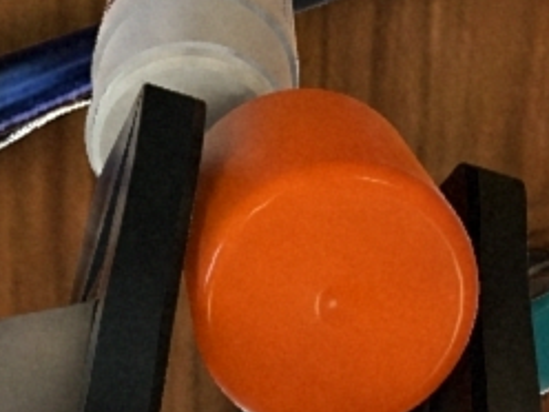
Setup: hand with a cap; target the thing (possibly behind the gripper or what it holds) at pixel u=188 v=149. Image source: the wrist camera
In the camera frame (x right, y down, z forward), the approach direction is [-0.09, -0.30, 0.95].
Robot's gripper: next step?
Swing the cap's tail end 7° left and 9° away from the camera, pivoting on its leading end. Move the cap 12.3 mm left and 3.1 mm toward the camera. Then guide it straight on.
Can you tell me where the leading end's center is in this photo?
(299, 206)
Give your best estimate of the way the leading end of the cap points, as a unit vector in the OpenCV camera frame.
[-0.21, -0.13, 0.97]
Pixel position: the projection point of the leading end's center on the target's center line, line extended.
(186, 186)
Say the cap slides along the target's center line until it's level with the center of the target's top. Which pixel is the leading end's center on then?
(295, 169)
